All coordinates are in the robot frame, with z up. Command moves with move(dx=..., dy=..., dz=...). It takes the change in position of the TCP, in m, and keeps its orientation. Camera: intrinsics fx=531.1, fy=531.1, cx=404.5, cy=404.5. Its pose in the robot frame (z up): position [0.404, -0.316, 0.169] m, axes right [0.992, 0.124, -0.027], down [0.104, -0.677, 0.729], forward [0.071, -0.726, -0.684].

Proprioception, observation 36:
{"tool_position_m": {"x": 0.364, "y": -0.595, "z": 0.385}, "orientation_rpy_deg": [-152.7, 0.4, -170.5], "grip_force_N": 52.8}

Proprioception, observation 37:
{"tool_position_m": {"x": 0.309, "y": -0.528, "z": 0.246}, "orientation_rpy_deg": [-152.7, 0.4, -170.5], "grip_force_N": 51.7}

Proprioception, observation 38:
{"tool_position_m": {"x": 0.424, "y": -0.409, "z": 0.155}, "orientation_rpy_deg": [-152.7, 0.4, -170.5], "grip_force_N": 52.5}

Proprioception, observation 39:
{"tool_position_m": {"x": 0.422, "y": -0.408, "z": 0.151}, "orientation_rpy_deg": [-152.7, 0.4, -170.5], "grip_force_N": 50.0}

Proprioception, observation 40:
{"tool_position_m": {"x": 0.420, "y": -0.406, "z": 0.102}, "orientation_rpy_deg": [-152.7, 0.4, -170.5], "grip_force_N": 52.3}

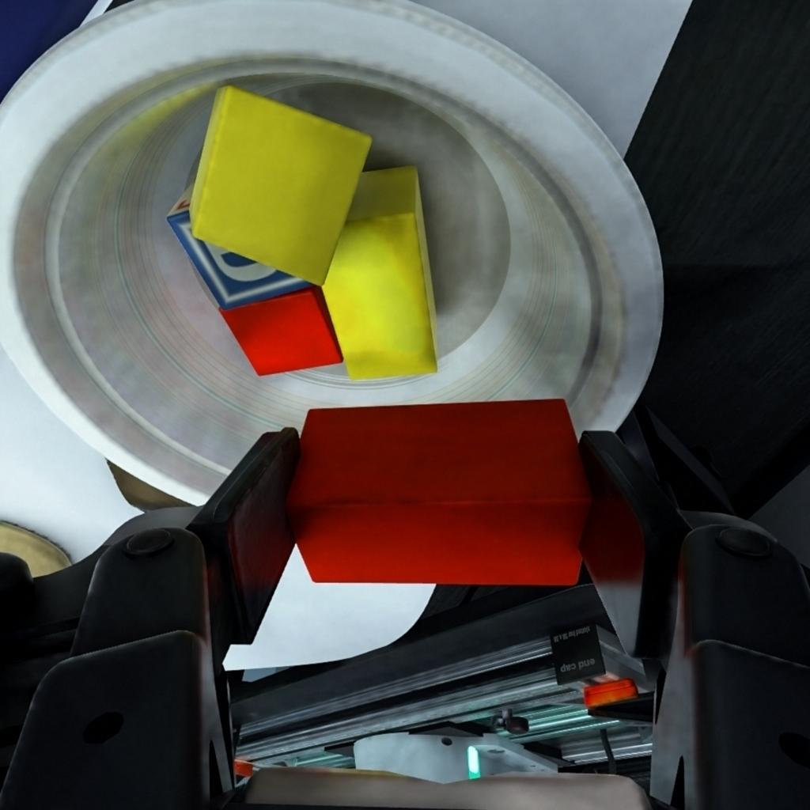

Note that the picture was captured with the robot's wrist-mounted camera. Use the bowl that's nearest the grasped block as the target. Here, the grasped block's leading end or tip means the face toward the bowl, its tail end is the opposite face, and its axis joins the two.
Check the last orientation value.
[-152.7, 0.4, -170.5]
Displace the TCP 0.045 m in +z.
move(dx=0.000, dy=0.000, dz=0.045)
